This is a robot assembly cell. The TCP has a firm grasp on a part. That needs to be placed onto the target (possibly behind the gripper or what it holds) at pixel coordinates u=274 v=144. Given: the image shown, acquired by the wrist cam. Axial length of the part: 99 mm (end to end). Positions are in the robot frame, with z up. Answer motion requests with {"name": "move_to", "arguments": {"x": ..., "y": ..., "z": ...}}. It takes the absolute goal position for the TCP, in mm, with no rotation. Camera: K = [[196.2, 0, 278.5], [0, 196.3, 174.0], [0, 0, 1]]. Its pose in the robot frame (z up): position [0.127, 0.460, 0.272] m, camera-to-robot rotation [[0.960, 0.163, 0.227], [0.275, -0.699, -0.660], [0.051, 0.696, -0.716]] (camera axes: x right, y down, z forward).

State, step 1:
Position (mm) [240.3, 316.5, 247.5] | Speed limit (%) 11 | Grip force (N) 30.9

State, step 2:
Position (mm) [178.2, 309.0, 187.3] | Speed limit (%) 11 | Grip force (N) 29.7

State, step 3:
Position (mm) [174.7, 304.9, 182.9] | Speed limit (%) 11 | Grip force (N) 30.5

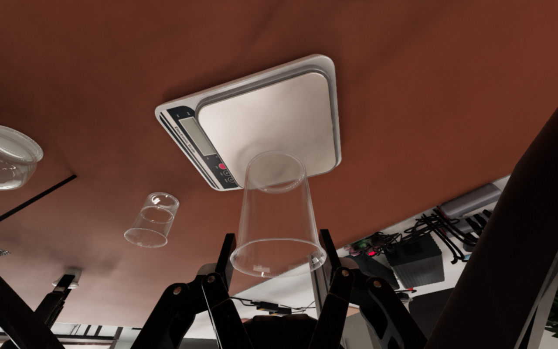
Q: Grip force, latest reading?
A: 30.5 N
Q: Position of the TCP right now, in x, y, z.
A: [174.7, 304.9, 182.9]
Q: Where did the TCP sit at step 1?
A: [240.3, 316.5, 247.5]
